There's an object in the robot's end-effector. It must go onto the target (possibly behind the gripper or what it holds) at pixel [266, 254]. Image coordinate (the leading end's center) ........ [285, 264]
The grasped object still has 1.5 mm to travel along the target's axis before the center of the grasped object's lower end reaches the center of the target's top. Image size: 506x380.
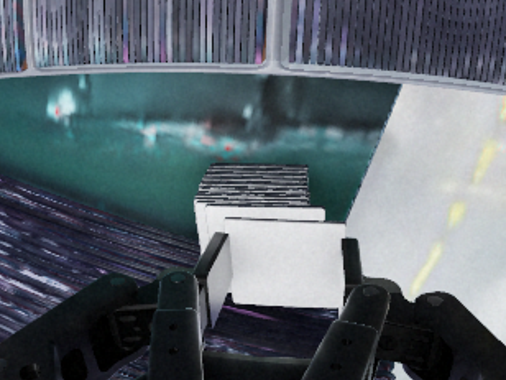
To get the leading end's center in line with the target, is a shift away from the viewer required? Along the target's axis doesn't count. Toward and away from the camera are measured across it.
no

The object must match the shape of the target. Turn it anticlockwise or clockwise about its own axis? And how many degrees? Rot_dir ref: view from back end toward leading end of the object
anticlockwise, 1 degree

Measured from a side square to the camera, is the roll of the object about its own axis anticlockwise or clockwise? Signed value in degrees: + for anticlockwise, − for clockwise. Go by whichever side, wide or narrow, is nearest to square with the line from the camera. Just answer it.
7
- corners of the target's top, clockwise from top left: [203, 205], [326, 207], [323, 296], [217, 292]
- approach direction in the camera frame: [-0.01, -0.43, 0.90]
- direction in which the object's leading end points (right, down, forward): [0.00, -0.45, 0.89]
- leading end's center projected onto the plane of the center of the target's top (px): [285, 262]
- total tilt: 2 degrees
